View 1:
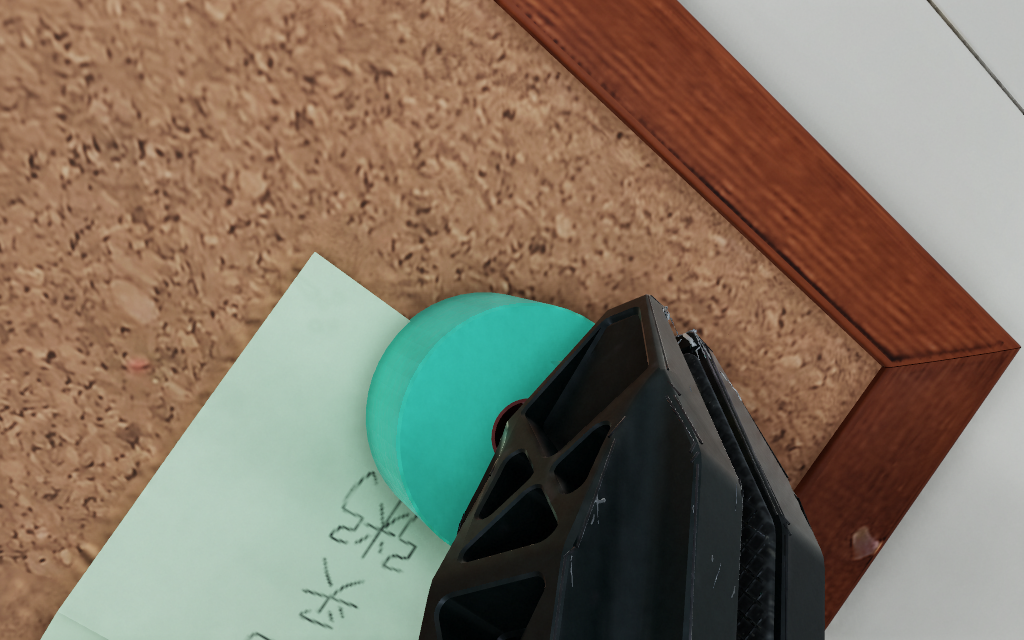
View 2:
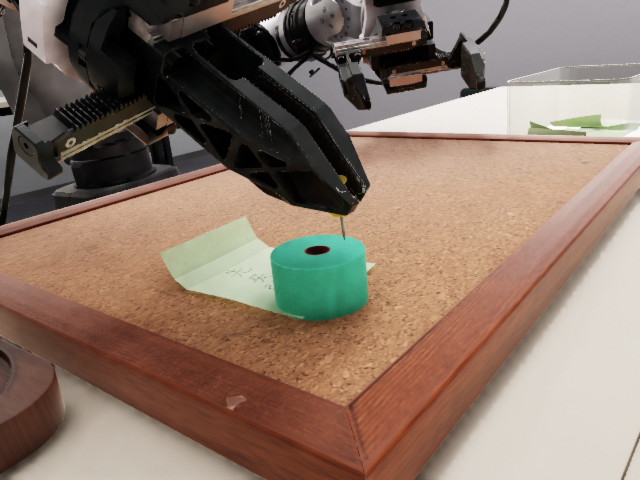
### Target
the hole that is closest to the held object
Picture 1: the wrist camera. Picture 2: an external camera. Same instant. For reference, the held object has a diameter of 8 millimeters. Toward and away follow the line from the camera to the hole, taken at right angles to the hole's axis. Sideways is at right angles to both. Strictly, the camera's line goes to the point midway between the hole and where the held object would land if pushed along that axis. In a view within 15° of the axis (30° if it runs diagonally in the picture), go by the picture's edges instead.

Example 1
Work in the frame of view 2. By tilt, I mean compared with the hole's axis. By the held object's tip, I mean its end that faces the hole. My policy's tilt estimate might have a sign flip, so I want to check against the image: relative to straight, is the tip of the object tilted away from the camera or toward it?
The tip is tilted away from the camera.

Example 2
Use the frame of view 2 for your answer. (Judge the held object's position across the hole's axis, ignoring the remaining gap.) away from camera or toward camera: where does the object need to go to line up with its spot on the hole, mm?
away from camera, 2 mm

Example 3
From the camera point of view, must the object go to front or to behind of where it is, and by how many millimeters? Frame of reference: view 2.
To behind, 2 mm

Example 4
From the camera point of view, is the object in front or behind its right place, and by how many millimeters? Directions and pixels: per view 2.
In front, 2 mm

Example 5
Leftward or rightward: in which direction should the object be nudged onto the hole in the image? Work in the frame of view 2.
Leftward

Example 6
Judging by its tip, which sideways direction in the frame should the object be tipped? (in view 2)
Left
